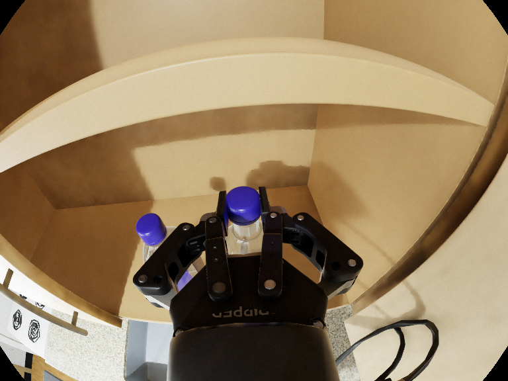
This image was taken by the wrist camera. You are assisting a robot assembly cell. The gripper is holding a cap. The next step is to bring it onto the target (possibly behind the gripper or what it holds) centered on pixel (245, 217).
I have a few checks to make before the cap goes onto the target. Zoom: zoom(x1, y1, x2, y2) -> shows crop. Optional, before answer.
zoom(190, 170, 290, 270)
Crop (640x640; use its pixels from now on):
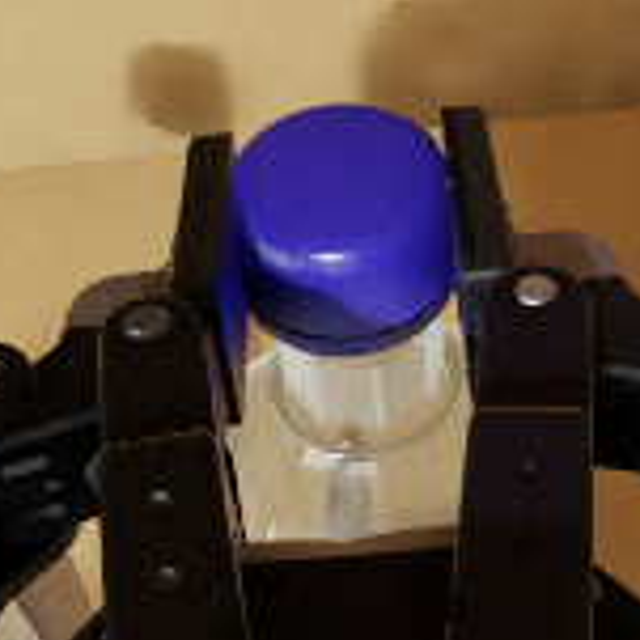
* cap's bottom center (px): (348, 270)
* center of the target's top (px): (357, 302)
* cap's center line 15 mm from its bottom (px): (339, 196)
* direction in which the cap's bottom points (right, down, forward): [0.05, 0.73, 0.68]
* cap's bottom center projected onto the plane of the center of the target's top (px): (355, 326)
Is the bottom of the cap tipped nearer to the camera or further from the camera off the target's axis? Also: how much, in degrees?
0°
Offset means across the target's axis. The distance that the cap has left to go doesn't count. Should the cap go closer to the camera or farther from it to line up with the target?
Farther
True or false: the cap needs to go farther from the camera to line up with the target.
True
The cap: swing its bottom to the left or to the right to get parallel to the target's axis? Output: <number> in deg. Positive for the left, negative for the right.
0
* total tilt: 1°
